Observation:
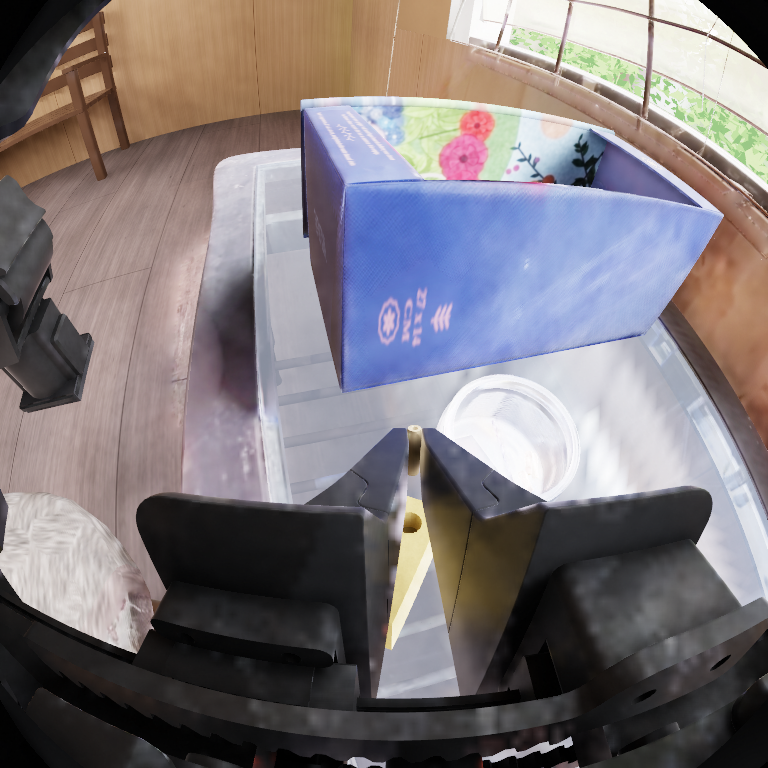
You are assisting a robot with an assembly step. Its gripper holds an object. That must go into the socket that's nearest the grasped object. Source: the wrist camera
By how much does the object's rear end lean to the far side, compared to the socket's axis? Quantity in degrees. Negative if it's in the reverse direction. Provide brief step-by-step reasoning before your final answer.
Leading end at (412, 472)
10 mm back along its center line: (413, 444)
If it were straight, that would be at (413, 449)
The difference has a component of 4.9 px to the far side
At about 2.42 px/mm, that's 4.9 / 2.42 = 2.0 mm
Its rear end leans asin(2.0 / 10) = 12° that way, so its leading end points to the near side
Answer: 12
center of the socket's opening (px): (408, 522)
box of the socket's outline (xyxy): [396, 512, 421, 533]
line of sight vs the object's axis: 54°
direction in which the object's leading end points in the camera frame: [0.00, 0.92, 0.39]
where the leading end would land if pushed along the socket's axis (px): (409, 521)
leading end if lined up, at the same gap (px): (411, 474)
